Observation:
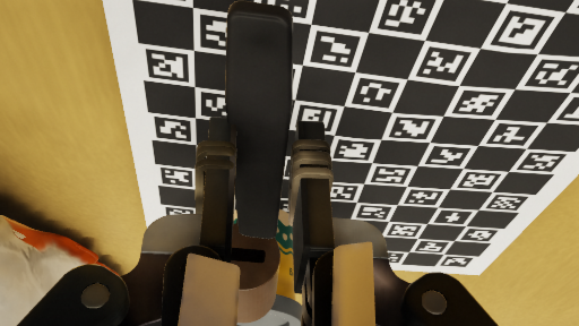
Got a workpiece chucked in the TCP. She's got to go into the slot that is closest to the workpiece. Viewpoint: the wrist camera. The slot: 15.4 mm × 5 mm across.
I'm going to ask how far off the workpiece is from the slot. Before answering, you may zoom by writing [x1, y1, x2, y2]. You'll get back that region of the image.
[170, 140, 330, 300]
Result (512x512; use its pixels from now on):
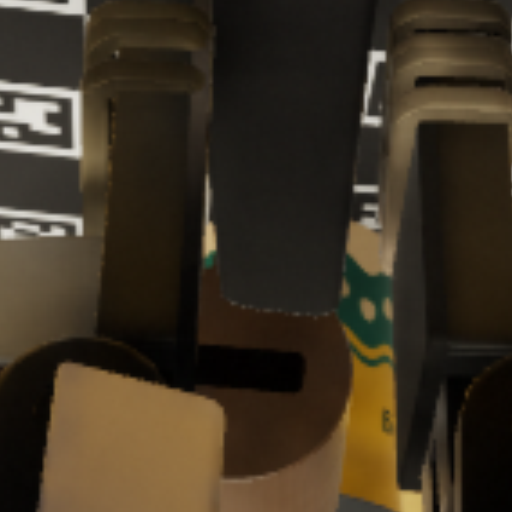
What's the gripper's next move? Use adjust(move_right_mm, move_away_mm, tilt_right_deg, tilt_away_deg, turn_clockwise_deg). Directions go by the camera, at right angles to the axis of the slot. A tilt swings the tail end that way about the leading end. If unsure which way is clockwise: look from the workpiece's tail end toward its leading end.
adjust(-4.9, -0.6, 0, 0, -2)
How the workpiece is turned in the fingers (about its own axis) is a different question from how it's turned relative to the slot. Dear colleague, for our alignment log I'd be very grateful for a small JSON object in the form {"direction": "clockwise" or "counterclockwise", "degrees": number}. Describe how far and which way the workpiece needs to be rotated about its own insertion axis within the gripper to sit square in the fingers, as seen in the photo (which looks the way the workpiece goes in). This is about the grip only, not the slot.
{"direction": "counterclockwise", "degrees": 7}
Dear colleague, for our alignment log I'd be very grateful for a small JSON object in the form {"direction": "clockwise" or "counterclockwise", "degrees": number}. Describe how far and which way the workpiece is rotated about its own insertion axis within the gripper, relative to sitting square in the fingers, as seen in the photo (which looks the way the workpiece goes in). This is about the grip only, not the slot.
{"direction": "clockwise", "degrees": 7}
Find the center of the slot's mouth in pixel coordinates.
(237, 367)
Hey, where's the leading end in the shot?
(282, 299)
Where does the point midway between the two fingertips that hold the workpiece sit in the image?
(295, 18)
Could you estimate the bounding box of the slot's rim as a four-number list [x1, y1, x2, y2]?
[167, 341, 306, 394]
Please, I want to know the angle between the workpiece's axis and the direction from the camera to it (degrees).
24
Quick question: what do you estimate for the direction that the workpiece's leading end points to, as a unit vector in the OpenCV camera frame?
[-0.05, 0.52, 0.86]
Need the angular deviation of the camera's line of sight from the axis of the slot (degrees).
22
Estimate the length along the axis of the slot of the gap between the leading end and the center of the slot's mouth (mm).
17.4
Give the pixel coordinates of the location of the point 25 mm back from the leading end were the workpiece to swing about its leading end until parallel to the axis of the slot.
(286, 190)
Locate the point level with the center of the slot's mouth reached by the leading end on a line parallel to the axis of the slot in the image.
(280, 362)
